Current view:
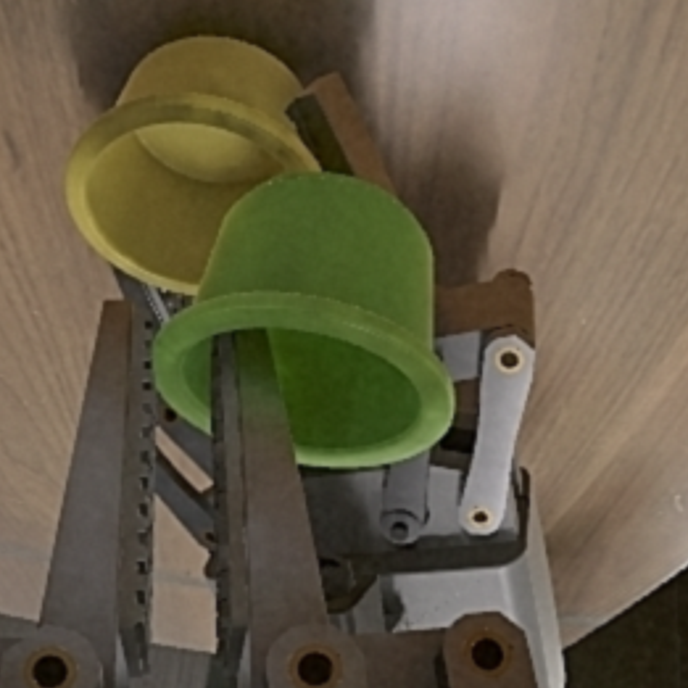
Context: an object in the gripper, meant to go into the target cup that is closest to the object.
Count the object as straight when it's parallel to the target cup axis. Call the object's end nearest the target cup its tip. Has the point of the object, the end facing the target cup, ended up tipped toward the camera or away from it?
Toward the camera
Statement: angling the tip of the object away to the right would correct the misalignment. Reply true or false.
false
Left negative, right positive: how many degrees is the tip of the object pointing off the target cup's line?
5°
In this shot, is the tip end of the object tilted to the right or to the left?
It's tilted to the right.
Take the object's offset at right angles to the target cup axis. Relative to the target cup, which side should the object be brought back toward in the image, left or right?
Left
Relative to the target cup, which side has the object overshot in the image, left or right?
Right
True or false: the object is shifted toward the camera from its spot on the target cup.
True
